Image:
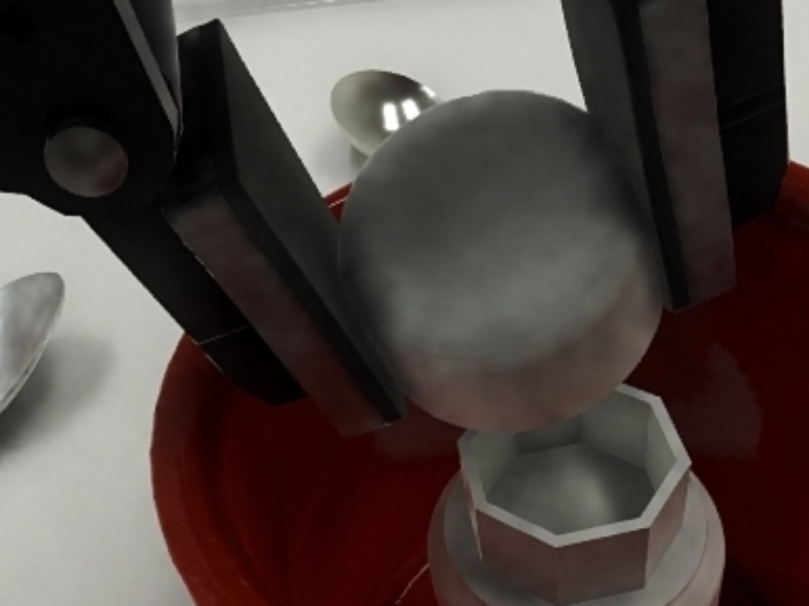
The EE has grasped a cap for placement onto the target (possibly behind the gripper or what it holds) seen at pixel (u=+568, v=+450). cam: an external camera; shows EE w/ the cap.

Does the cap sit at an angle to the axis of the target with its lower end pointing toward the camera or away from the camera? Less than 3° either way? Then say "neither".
Away
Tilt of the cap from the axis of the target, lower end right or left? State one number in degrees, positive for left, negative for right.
-8
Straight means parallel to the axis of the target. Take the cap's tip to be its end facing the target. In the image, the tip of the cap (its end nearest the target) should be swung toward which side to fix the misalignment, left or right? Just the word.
left
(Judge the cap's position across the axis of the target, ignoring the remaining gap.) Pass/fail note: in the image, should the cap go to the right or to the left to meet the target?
To the right
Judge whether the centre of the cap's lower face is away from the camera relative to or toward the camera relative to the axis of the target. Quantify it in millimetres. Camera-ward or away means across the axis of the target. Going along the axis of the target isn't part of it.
Away, 8.3 mm
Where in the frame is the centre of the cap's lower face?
[511, 289]
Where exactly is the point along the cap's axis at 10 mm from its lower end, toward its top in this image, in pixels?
[492, 245]
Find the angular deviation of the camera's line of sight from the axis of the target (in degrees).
40°
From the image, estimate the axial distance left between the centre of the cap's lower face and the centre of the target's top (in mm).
17.5 mm
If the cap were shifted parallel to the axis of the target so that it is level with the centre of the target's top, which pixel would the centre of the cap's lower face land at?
[519, 400]
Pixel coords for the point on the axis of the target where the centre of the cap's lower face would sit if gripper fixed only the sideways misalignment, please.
[566, 339]
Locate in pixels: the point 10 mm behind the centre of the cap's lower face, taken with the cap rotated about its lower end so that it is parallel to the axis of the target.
[505, 212]
